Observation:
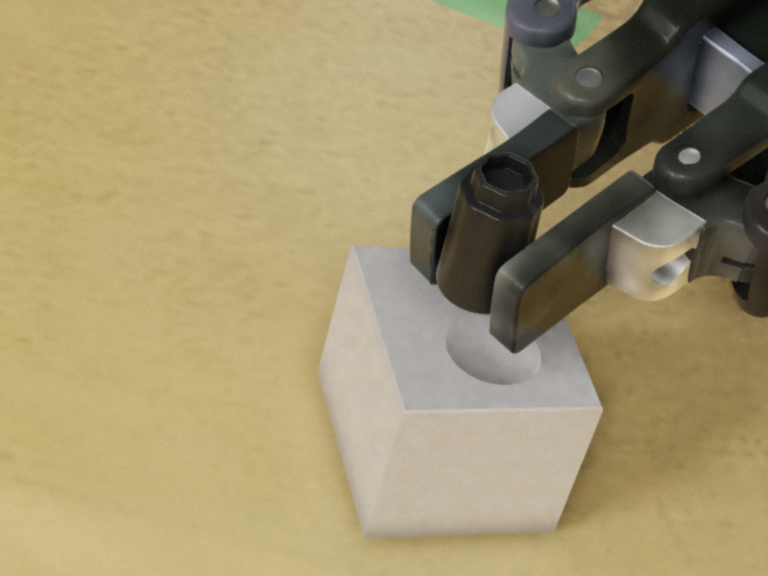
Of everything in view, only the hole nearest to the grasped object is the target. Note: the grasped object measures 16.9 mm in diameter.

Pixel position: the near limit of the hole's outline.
(483, 381)
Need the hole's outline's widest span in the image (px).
98 px
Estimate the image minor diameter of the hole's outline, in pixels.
65 px
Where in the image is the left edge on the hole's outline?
(446, 334)
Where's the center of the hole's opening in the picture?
(493, 349)
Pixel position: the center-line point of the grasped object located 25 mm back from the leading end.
(502, 189)
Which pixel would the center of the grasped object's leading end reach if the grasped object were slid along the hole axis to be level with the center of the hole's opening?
(460, 338)
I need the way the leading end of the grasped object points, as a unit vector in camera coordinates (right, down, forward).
[-0.14, 0.68, 0.72]
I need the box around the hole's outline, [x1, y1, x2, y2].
[445, 315, 540, 384]
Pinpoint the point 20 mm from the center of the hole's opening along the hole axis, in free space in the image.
(519, 275)
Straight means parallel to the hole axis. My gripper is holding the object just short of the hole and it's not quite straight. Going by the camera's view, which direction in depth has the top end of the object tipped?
Toward the camera
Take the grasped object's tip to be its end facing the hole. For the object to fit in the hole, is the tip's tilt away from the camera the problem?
Yes
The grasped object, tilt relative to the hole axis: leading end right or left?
right
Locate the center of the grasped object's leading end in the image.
(479, 282)
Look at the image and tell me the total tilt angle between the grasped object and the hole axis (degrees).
6°
